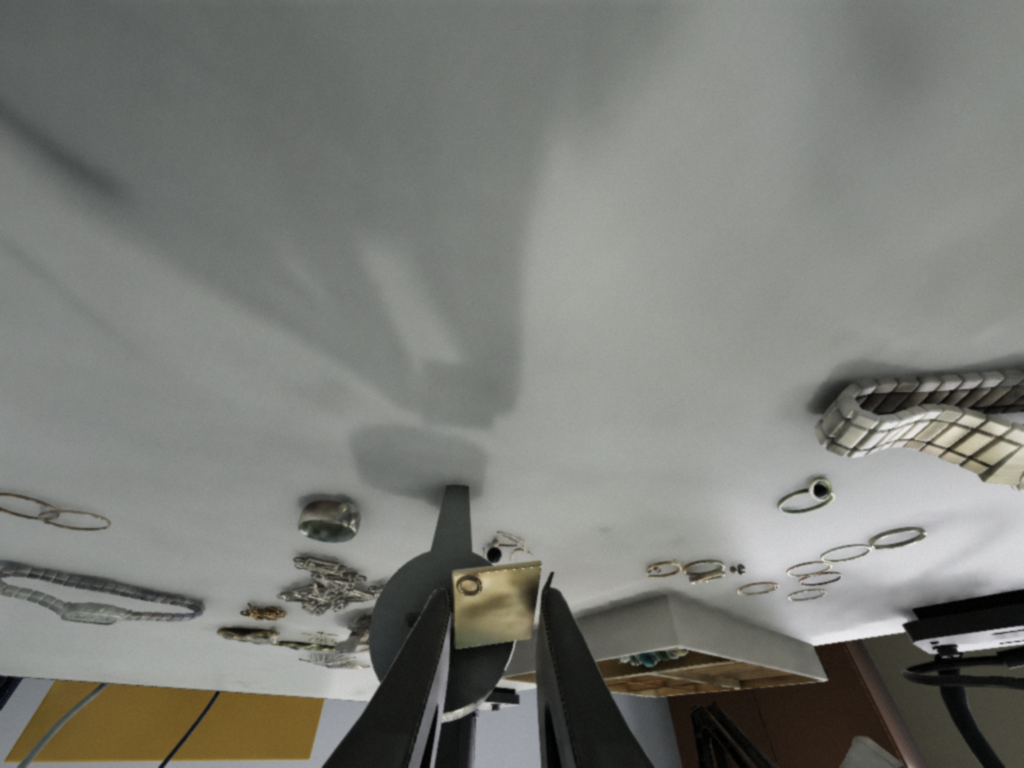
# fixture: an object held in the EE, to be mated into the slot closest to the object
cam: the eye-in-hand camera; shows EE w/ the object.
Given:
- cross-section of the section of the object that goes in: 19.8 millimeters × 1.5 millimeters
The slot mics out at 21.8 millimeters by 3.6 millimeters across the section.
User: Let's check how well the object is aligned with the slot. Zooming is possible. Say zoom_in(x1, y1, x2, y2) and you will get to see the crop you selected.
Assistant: zoom_in(320, 428, 660, 768)
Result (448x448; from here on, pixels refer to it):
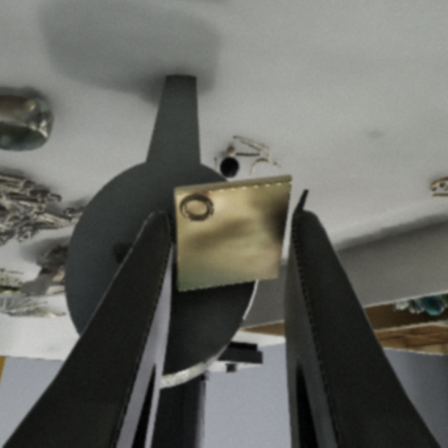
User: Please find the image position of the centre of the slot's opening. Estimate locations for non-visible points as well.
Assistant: [165, 253]
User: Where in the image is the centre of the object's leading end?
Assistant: [228, 282]
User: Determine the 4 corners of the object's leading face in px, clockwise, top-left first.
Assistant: [178, 285], [276, 270], [278, 278], [178, 294]
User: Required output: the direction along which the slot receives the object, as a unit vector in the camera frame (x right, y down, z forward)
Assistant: [-0.12, 0.69, 0.72]
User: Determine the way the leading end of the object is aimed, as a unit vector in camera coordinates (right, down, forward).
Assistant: [-0.01, 0.86, 0.52]
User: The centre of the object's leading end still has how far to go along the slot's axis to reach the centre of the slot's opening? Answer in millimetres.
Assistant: Hard to tell from nearly end-on: roughly 0 to 12 mm. A side view would help.
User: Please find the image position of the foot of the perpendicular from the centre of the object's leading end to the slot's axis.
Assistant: [164, 243]
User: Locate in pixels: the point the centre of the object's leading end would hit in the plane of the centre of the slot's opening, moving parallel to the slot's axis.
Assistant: [225, 290]
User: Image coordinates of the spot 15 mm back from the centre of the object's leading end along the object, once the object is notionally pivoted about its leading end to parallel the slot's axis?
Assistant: [236, 262]
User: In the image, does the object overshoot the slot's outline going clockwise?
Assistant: No.
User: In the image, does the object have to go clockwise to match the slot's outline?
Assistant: Yes.
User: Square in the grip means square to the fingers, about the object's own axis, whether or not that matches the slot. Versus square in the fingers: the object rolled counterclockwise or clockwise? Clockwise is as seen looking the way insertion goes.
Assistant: counterclockwise
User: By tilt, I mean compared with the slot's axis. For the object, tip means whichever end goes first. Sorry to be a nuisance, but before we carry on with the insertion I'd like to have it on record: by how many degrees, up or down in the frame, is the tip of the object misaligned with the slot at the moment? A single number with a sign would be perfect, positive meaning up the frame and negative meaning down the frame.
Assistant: -15°
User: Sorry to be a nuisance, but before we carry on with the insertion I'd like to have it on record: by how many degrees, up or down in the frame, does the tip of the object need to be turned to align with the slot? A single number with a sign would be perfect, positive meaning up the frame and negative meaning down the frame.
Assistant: +15°
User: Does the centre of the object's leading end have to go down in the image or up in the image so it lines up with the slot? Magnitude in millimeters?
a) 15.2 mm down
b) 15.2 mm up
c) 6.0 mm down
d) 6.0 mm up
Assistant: d
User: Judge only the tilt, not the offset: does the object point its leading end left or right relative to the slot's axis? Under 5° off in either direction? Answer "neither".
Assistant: right
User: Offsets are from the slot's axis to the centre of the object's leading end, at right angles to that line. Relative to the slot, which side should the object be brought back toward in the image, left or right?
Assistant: Left
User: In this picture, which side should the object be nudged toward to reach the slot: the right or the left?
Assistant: It should be nudged toward the left.
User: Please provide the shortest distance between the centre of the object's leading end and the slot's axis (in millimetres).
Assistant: 13.9
